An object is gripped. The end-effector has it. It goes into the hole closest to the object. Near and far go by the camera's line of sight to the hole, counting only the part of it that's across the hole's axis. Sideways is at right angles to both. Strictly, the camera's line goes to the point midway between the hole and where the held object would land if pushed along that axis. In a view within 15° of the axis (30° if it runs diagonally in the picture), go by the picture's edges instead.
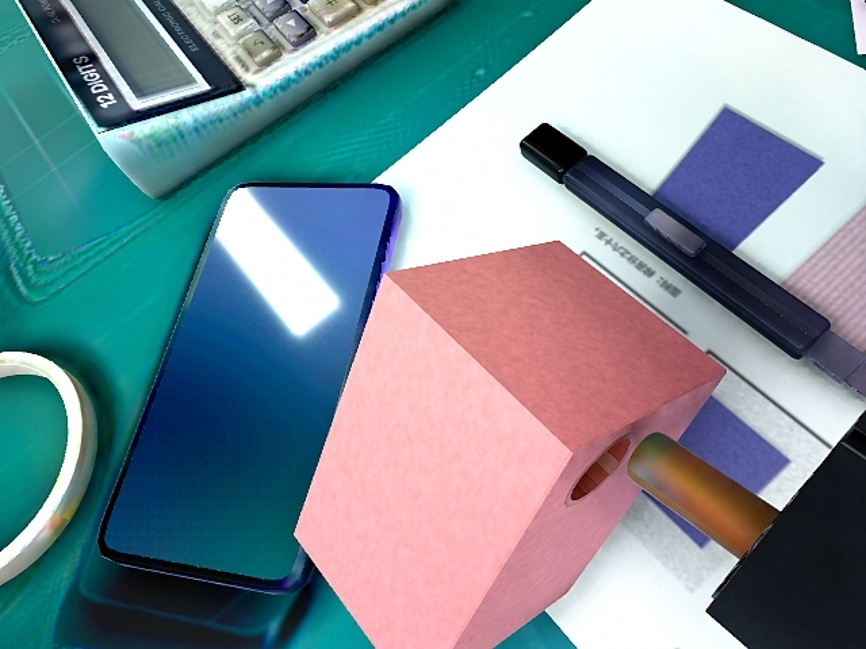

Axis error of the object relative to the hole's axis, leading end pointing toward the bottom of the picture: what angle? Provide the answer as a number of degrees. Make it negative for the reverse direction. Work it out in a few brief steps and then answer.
Leading end at [640, 451]
20 mm back along its center line: [732, 516]
If it were straight, that would be at [724, 527]
The difference has a component of 13.0 px toward the top of the picture
At about 5.53 px/mm, that's 13.0 / 5.53 = 2.4 mm
Its tail end leans asin(2.4 / 20) = 7° that way, so its leading end points toward the bottom of the picture
Answer: +7

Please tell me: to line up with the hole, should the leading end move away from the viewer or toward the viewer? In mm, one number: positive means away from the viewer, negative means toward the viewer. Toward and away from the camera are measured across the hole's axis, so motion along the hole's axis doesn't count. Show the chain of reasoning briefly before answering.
Leading end at [640, 451], hole at [600, 470]
Gap along the axis ≈ 3.1 mm
Pushed straight in, it lands at [628, 441]
Its miss has a component of 0.4 px away from the viewer
Scale that way ≈ 1.16 px/mm
Offset = 0.4 / 1.16 = 0.3 mm
Answer: -0.3

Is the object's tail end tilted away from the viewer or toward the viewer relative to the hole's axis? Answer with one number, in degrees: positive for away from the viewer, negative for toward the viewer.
-5

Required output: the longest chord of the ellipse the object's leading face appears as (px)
55

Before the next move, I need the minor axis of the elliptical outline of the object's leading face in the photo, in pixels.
16

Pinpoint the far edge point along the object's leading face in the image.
[646, 457]

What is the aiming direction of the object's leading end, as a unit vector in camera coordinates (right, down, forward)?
[-0.67, -0.48, 0.57]

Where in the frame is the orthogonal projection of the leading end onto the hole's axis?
[612, 481]

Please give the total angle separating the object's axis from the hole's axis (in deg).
9
